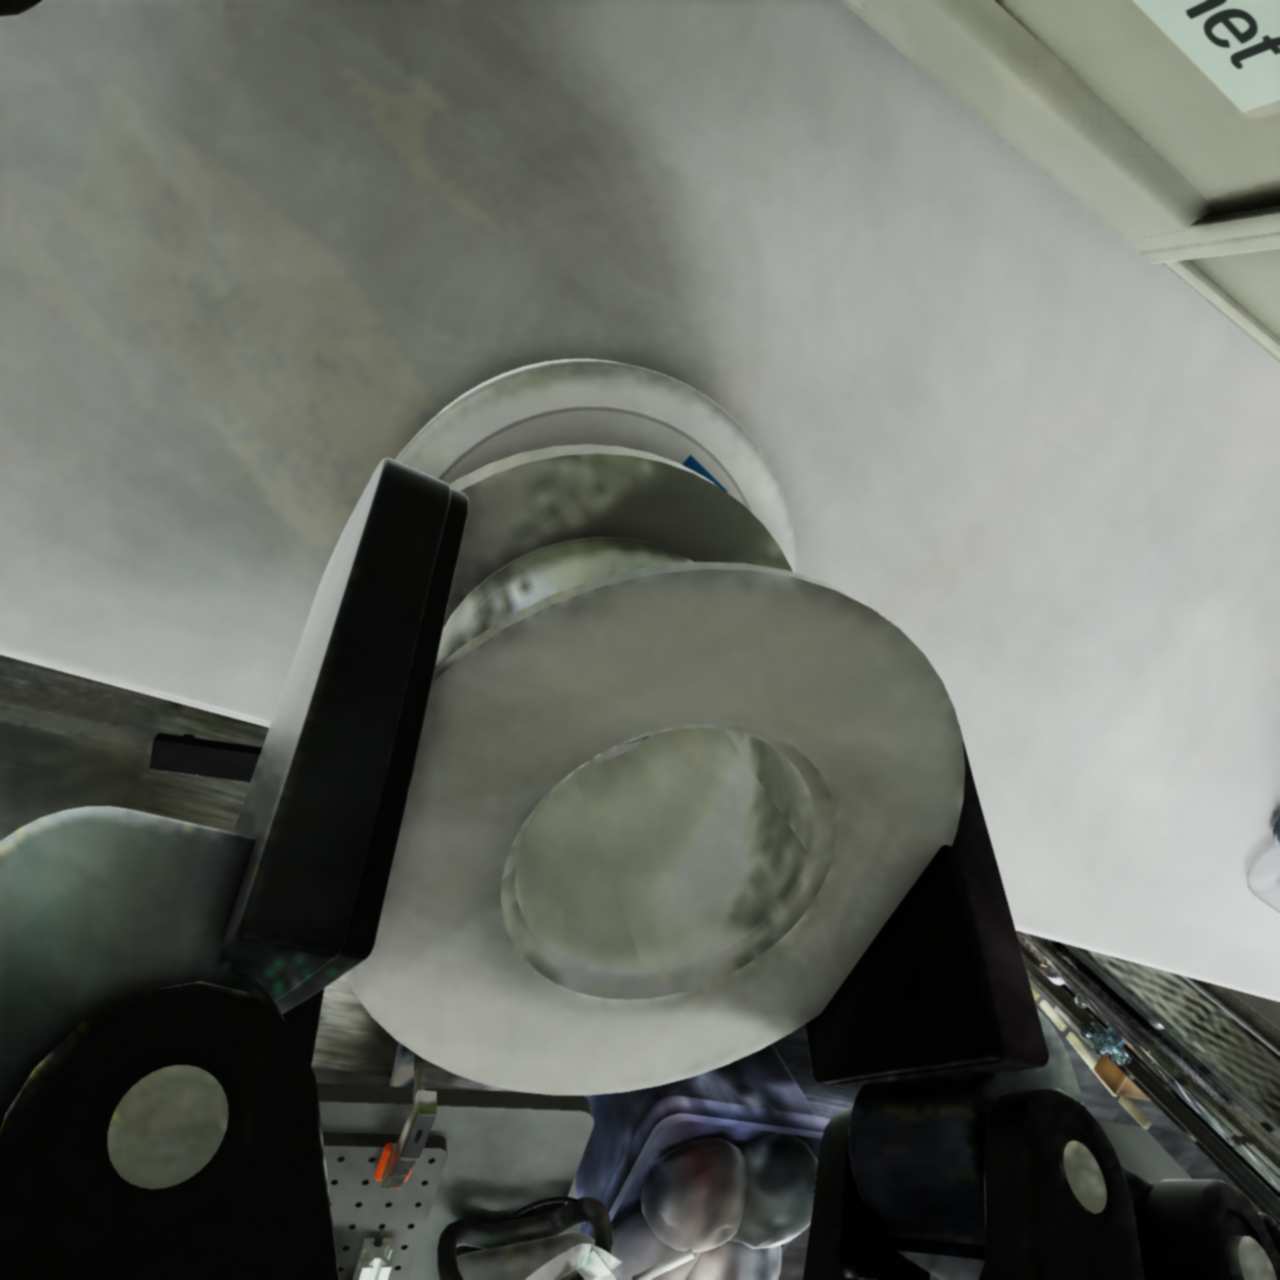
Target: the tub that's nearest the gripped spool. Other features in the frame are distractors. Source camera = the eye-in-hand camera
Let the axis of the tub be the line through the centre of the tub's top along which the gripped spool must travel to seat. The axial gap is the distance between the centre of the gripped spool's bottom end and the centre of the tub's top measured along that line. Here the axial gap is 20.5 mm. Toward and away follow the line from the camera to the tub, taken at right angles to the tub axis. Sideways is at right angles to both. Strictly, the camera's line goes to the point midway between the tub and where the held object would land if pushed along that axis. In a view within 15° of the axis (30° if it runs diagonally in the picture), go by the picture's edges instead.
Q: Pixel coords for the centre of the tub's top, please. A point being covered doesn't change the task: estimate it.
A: [588, 604]
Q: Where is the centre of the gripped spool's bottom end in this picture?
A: [584, 671]
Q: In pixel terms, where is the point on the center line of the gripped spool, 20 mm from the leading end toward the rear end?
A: [632, 763]
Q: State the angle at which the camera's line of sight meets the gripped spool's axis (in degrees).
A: 29.8
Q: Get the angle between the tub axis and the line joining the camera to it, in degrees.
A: 19.3
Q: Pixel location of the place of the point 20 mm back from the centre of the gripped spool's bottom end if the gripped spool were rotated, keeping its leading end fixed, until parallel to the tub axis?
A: [622, 745]
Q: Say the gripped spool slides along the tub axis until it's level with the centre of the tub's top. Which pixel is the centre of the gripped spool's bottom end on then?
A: [558, 620]
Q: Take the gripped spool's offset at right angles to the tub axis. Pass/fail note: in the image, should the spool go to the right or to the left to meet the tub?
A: To the right
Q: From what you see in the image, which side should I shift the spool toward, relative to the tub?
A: The right
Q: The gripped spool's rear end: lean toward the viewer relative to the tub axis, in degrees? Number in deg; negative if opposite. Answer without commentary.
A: -6.5
